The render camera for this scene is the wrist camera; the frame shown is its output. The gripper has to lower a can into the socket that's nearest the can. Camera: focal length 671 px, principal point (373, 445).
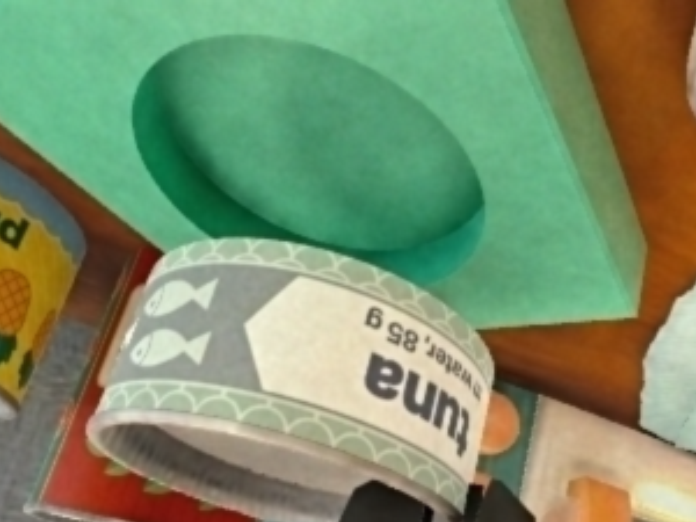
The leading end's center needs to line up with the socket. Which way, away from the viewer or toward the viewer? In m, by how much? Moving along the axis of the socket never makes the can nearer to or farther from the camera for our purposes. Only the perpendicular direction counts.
0.006 m toward
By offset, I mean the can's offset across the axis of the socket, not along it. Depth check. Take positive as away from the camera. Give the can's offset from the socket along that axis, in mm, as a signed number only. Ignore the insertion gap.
+6
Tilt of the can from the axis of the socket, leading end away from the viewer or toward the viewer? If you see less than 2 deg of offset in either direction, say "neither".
neither
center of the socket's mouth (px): (309, 194)
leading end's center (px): (322, 344)
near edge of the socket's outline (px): (342, 54)
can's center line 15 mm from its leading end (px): (301, 417)
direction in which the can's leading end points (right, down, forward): [0.23, -0.93, 0.29]
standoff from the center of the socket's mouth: 0.026 m
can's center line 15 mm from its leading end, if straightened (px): (300, 417)
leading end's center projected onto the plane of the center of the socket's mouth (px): (356, 230)
